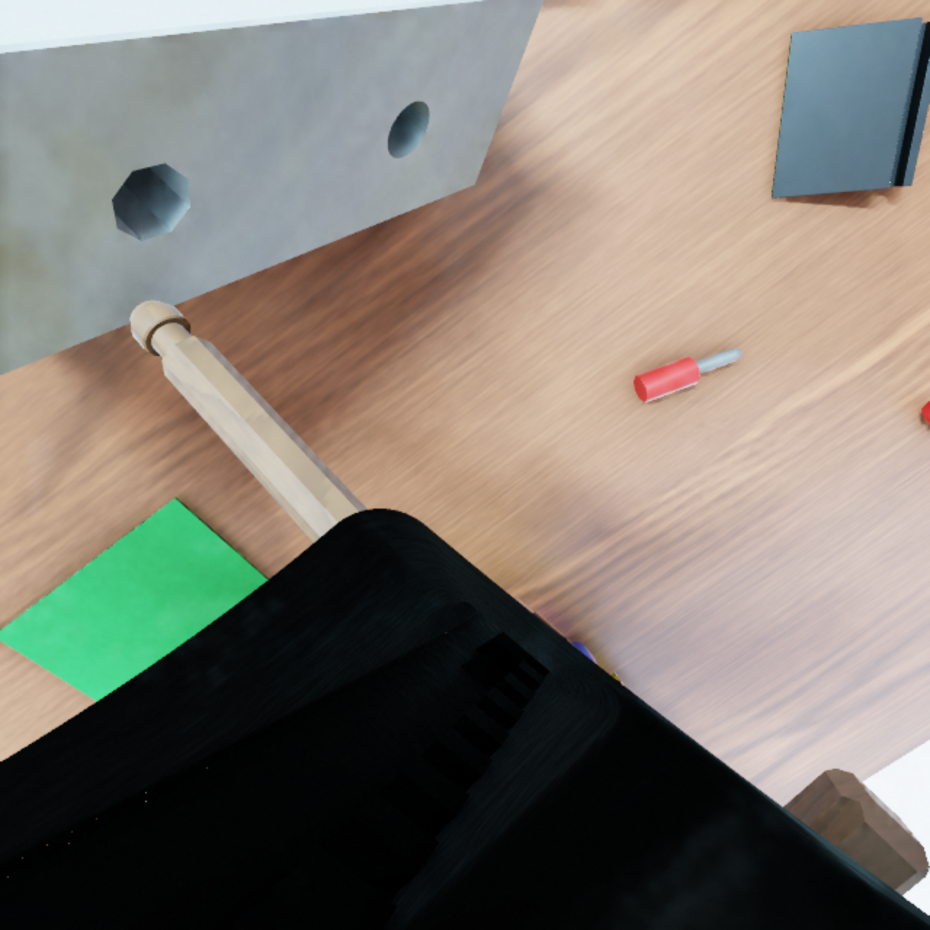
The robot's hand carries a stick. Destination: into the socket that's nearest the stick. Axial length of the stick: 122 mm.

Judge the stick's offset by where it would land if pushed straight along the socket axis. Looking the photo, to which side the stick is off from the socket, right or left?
Left
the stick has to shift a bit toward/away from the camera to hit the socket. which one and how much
away, 2.2 mm
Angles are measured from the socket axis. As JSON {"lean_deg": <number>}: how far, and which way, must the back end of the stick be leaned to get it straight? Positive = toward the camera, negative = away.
{"lean_deg": -6}
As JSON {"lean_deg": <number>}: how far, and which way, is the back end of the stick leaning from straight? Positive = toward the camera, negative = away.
{"lean_deg": 6}
